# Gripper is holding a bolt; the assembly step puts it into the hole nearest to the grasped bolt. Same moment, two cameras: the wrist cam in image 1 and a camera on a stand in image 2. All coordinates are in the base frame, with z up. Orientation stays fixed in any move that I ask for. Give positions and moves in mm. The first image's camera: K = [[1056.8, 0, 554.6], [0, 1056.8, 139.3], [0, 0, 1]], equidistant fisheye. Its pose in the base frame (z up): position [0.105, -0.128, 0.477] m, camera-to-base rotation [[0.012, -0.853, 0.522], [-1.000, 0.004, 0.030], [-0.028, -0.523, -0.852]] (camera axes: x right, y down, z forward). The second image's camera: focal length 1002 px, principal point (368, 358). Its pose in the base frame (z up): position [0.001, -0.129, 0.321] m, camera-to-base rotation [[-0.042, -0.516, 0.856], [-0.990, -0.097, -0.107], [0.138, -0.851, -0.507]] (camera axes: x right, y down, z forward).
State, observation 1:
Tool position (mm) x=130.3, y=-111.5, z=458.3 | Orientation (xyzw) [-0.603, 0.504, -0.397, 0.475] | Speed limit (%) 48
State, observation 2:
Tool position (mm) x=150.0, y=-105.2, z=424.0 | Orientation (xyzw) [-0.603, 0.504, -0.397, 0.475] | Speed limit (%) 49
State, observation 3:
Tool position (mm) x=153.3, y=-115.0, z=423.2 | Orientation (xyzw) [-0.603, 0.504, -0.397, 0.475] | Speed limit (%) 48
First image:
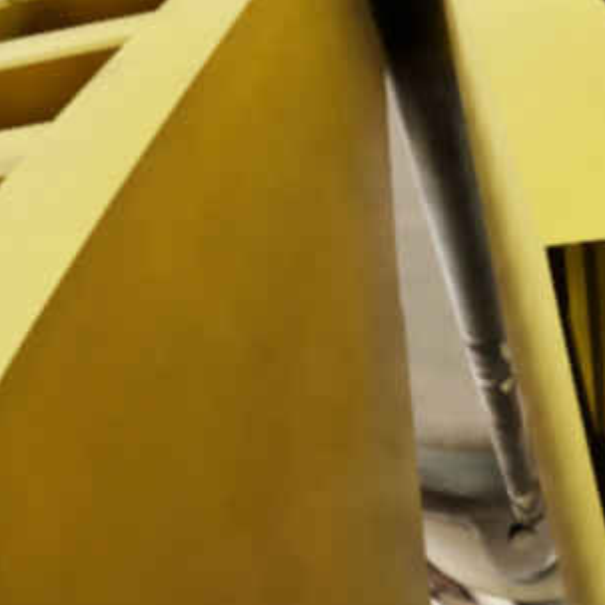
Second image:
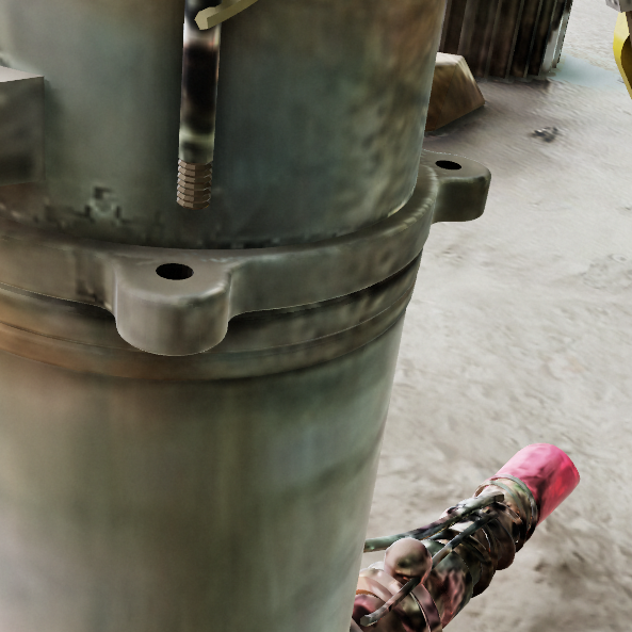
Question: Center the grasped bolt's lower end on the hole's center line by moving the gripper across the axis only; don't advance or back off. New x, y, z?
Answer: x=150.9, y=-112.8, z=423.2
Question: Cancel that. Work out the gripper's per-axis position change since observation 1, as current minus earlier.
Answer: x=23.0, y=-3.5, z=-35.1
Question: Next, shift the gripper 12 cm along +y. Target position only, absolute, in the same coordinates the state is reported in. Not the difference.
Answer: x=153.3, y=5.0, z=423.2
